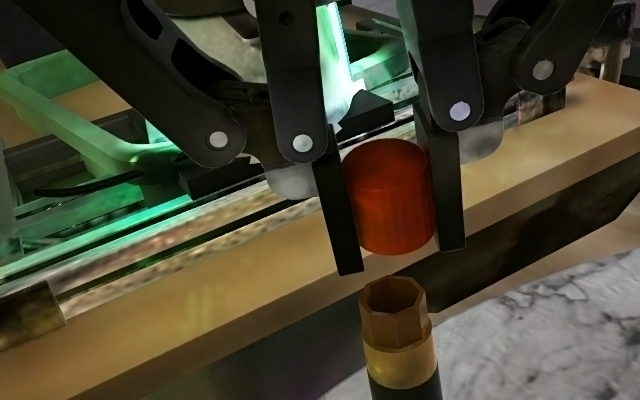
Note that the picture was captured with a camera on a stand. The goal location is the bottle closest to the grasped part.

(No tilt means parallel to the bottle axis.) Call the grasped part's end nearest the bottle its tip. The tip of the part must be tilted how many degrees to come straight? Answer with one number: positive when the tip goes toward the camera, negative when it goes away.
+10°

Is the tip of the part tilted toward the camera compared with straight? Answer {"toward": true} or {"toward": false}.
{"toward": false}

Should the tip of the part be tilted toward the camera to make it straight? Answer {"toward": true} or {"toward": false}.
{"toward": true}

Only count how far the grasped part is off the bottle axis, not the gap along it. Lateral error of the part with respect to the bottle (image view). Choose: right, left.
Right

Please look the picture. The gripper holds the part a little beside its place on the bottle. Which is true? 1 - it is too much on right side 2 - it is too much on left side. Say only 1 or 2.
1

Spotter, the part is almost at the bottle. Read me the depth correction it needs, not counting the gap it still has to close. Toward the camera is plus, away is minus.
+6 mm

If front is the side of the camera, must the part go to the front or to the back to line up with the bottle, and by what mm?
To the front, 6 mm.
